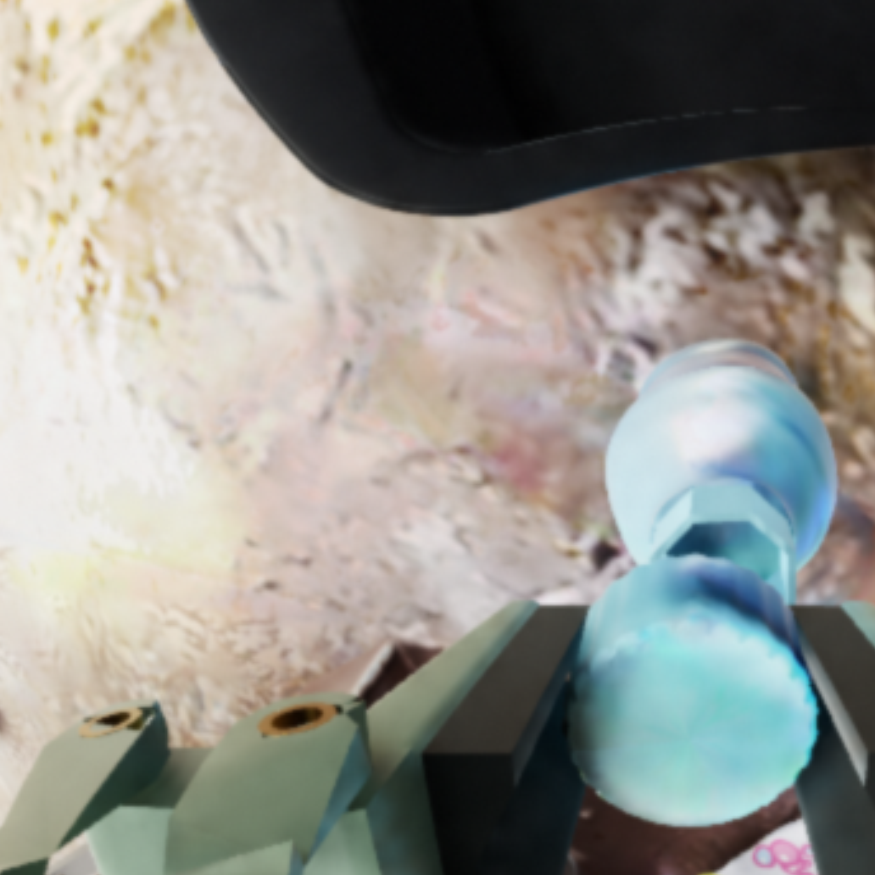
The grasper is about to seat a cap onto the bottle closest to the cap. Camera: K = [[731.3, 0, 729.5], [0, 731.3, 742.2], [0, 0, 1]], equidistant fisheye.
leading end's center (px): (690, 656)
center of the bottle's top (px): (724, 581)
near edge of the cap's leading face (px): (689, 551)
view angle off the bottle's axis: 24°
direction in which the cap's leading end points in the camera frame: [-0.05, -0.60, 0.80]
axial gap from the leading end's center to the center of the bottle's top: 25.3 mm
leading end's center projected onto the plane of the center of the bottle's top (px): (694, 582)
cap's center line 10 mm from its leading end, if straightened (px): (688, 694)
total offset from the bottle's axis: 5.2 mm
